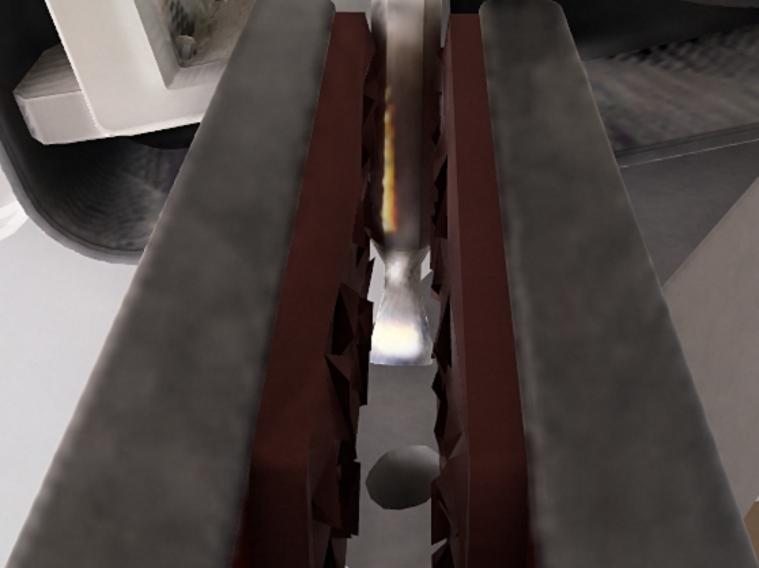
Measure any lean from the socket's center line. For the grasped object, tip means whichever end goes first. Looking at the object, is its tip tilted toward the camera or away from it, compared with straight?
toward
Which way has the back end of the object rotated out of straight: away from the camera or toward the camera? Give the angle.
Away from the camera, 9°
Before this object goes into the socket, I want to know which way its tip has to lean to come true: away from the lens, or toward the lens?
Away from the lens
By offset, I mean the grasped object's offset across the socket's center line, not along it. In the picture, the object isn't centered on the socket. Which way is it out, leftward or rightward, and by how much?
Rightward, 2.3 mm
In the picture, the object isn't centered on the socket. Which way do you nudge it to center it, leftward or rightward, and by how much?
Leftward, 2.3 mm
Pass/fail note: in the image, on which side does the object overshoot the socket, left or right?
Right
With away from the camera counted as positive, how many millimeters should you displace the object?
2.7 mm
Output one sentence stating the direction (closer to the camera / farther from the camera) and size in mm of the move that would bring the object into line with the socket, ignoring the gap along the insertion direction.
Move it 2.7 mm farther from the camera.
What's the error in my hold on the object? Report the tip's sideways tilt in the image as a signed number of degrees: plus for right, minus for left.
-17°
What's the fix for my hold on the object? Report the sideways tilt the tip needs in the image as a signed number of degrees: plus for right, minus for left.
17°
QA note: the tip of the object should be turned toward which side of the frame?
Right
